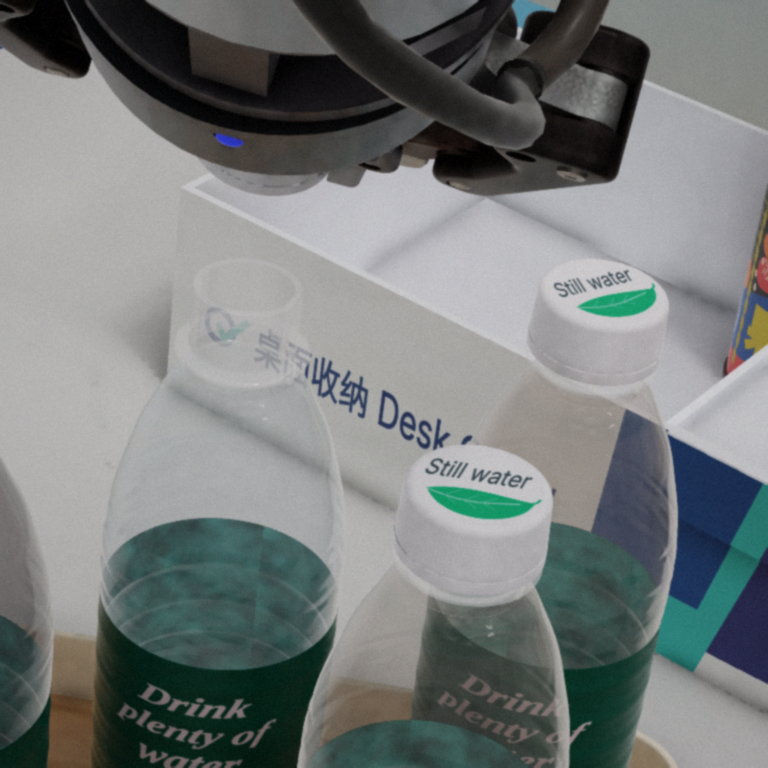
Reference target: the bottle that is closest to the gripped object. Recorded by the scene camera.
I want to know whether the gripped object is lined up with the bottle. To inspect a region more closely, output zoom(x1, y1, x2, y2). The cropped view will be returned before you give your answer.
zoom(100, 70, 490, 460)
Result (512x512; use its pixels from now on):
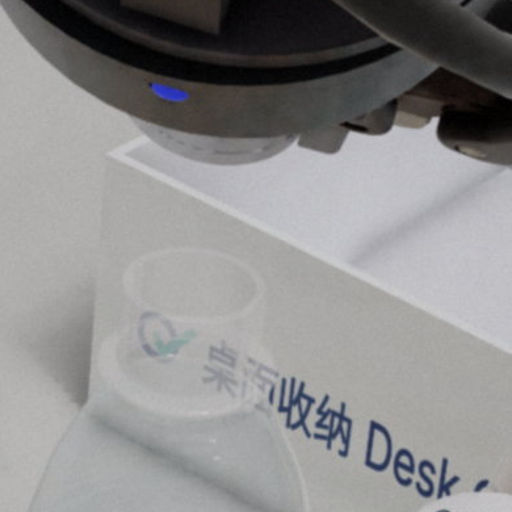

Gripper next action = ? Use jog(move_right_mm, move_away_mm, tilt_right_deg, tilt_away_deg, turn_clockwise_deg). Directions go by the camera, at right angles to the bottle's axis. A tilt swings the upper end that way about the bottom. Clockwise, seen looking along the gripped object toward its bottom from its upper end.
jog(-0.3, -4.4, -6, 15, 0)
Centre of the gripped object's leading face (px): [213, 97]
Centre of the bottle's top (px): [194, 283]
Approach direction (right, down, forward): [-0.11, 0.82, 0.56]
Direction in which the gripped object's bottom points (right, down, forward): [-0.21, 0.63, 0.75]

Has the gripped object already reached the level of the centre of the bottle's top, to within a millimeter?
No
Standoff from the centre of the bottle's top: 35.0 mm
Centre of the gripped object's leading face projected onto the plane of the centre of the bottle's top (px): [197, 270]
